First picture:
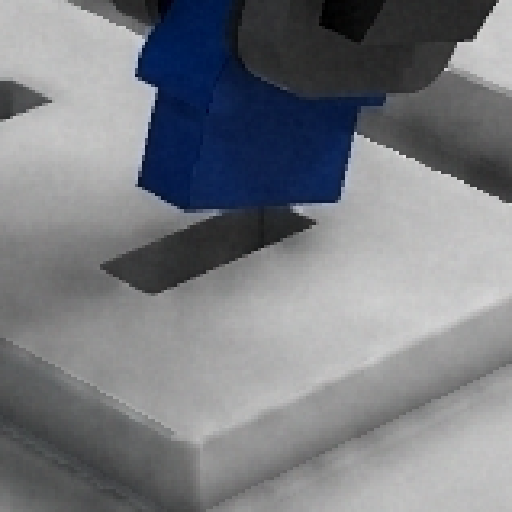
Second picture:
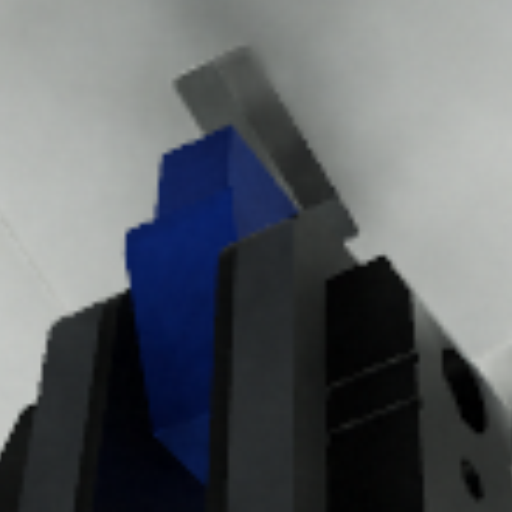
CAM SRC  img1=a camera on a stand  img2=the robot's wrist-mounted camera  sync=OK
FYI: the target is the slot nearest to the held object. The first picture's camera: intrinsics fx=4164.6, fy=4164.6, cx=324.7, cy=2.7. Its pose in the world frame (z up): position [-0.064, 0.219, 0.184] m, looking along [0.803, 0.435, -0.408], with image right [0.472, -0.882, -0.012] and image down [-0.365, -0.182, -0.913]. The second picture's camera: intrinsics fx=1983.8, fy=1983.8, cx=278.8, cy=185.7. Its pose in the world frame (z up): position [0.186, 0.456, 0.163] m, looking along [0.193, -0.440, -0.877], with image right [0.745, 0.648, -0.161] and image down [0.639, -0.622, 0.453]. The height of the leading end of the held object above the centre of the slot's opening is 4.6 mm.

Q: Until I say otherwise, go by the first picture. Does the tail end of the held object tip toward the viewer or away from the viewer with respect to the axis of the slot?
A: away
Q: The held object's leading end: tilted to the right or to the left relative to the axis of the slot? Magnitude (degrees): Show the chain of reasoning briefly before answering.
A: Leading end at [239, 193]
10 mm back along its center line: [262, 85]
If it were straight, that would be at [236, 90]
The difference has a component of 25.8 px to the right
At about 11.55 px/mm, that's 25.8 / 11.55 = 2.2 mm
Its tail end leans asin(2.2 / 10) = 13° that way, so its leading end points to the left
Answer: 13° left
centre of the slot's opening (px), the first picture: [208, 243]
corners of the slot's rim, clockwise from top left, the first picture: [94, 265], [262, 194], [319, 222], [151, 295]
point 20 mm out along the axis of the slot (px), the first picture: [202, 36]
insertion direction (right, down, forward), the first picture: [0.01, 0.91, 0.41]
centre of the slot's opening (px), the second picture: [266, 158]
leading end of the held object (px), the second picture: [254, 213]
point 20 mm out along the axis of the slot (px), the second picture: [222, 275]
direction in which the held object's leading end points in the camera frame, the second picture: [0.03, -0.67, 0.74]
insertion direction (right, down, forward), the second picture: [0.16, -0.45, 0.88]
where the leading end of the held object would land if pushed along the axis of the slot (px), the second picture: [264, 188]
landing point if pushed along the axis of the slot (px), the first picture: [240, 241]
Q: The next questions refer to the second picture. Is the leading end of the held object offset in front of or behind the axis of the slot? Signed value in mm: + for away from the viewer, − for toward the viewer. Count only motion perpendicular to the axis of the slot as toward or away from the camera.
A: 2.8
